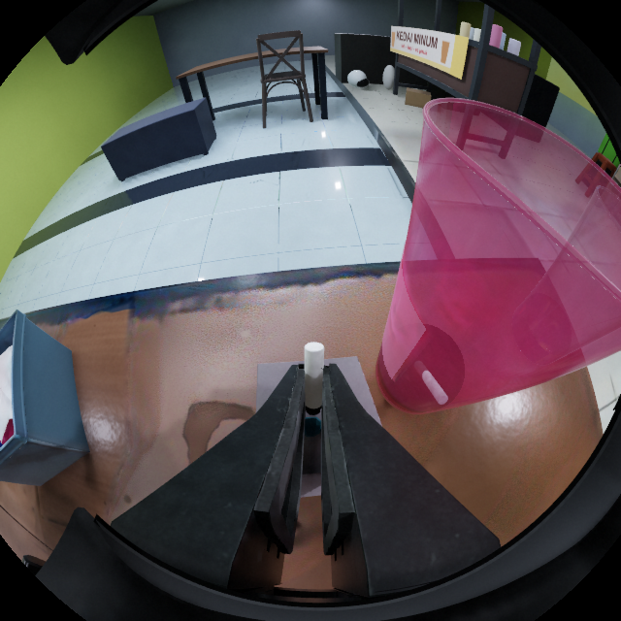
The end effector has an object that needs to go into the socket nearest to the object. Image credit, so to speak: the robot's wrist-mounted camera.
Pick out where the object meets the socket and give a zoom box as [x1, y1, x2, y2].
[250, 340, 380, 470]
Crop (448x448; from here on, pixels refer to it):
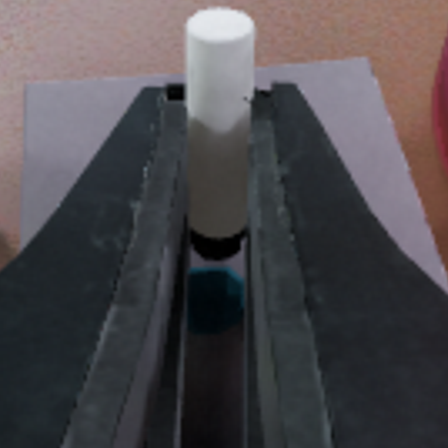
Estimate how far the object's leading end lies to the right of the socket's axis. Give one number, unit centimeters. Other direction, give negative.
+0.05
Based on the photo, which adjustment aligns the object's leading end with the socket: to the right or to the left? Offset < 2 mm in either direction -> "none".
none
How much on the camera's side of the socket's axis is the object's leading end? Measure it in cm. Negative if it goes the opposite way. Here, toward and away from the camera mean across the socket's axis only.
-0.18
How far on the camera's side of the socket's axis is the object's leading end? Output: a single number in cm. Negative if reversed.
-0.18
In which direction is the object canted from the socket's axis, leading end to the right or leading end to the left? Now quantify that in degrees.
1 degree right
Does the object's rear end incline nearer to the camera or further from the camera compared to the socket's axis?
Further
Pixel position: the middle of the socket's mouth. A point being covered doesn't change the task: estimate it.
(210, 299)
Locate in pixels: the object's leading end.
(215, 254)
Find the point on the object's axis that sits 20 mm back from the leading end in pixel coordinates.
(217, 110)
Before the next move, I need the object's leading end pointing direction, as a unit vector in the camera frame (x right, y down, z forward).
[0.00, 0.94, 0.35]
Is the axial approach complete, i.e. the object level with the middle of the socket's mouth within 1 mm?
No
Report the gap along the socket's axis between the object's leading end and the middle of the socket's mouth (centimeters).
0.70
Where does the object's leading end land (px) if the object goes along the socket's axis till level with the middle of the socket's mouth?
(214, 287)
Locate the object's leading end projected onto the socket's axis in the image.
(211, 267)
